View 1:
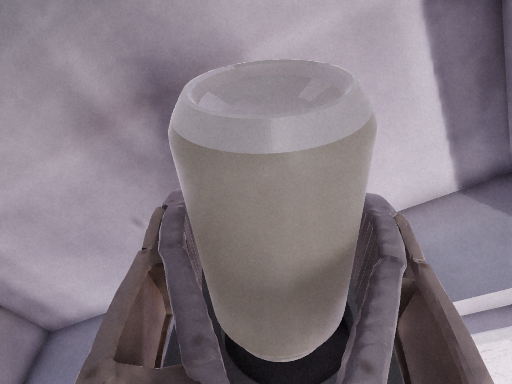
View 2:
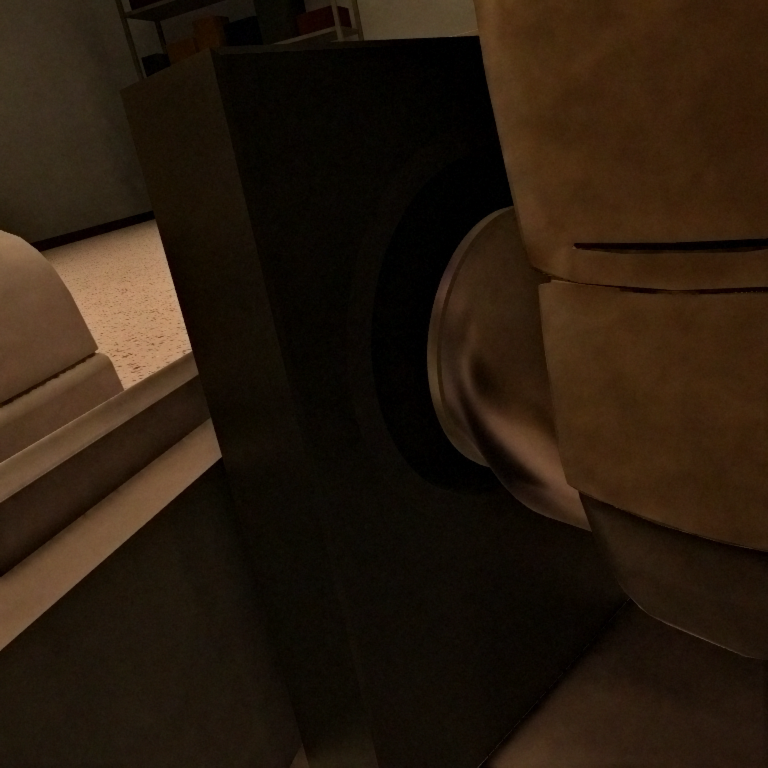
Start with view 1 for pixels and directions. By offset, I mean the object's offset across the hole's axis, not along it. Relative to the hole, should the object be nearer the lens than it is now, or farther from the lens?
Nearer

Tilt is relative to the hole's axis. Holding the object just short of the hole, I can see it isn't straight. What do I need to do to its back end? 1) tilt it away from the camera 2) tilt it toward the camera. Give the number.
2

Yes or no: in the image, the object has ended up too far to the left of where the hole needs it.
Yes

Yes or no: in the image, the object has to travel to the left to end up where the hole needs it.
No
